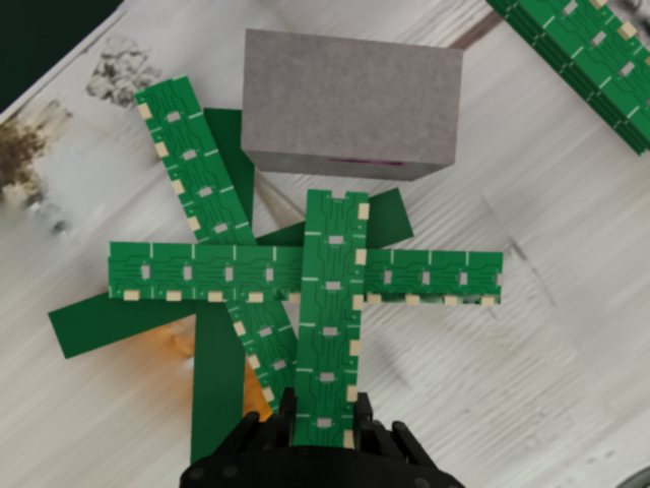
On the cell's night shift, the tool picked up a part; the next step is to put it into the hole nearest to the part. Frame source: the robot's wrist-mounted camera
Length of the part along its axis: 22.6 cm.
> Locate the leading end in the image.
(338, 190)
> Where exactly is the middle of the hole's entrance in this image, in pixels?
(366, 161)
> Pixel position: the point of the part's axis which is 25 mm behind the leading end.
(335, 240)
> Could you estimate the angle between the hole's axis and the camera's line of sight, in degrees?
78°
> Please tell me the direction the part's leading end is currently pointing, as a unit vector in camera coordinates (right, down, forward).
[0.06, -1.00, 0.01]
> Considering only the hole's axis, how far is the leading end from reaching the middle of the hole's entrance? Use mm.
11.5 mm
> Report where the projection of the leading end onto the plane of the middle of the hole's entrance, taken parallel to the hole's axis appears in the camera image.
(339, 166)
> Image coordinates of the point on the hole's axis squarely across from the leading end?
(364, 187)
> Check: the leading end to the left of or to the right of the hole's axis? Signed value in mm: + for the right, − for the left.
-12.3
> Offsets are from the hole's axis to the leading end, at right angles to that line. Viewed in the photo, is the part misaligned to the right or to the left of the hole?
Left
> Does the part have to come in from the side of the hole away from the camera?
Yes
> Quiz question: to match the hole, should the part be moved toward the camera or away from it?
Toward it
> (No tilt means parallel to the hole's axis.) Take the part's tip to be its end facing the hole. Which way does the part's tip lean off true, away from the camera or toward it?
Away
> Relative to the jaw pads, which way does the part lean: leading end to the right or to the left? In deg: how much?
0°
